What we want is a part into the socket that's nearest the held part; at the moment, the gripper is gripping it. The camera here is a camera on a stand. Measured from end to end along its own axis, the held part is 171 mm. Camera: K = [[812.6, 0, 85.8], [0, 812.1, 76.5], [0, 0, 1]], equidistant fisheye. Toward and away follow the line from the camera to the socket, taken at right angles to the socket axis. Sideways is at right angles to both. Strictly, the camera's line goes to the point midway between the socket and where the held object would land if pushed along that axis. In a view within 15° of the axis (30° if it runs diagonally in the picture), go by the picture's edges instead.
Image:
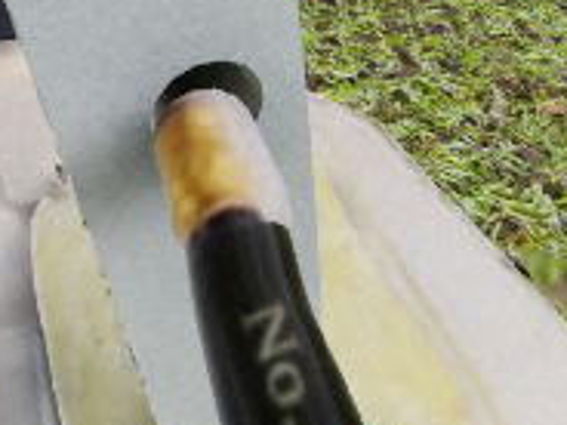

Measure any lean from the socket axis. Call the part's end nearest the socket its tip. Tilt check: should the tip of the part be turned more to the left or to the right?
left
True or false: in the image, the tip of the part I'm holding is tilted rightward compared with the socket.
True
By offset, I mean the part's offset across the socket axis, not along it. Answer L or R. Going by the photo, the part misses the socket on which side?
L
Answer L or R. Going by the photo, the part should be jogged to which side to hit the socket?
R
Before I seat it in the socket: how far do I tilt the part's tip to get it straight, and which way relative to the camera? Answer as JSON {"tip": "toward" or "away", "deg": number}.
{"tip": "toward", "deg": 12}
